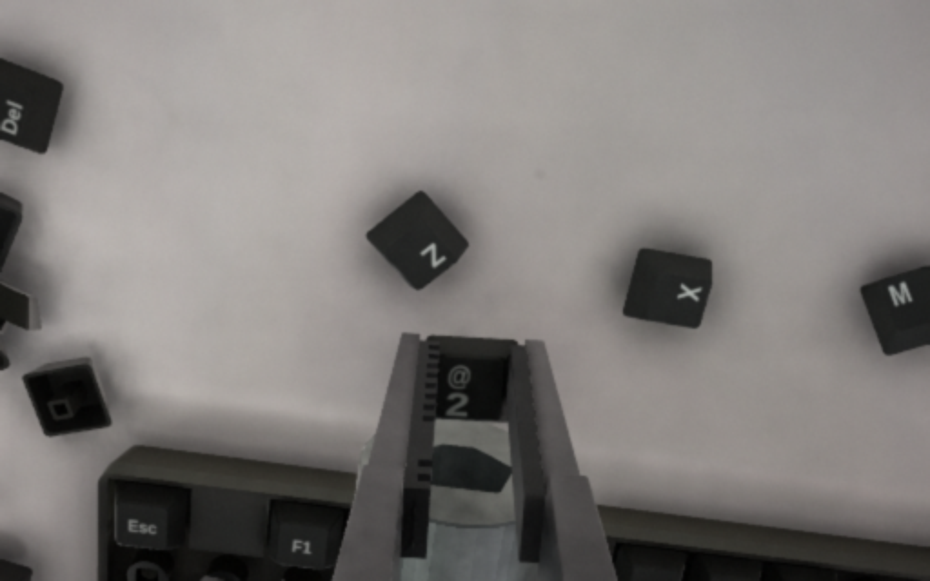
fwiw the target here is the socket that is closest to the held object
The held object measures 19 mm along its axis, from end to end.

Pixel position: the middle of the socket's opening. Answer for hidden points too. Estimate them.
[458, 466]
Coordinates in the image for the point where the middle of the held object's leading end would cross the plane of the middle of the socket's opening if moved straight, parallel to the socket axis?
[461, 458]
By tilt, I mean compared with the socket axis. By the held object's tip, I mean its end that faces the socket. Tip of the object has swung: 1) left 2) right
2
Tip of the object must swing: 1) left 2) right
1
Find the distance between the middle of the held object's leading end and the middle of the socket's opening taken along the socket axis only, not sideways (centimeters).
0.82 cm
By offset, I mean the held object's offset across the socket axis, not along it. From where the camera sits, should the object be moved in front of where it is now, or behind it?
in front
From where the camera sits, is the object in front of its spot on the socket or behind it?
behind
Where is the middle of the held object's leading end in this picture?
[466, 423]
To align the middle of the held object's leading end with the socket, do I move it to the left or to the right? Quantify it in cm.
left, 0.02 cm
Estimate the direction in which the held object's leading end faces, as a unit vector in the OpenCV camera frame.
[-0.06, 0.93, 0.37]
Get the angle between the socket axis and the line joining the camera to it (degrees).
58°
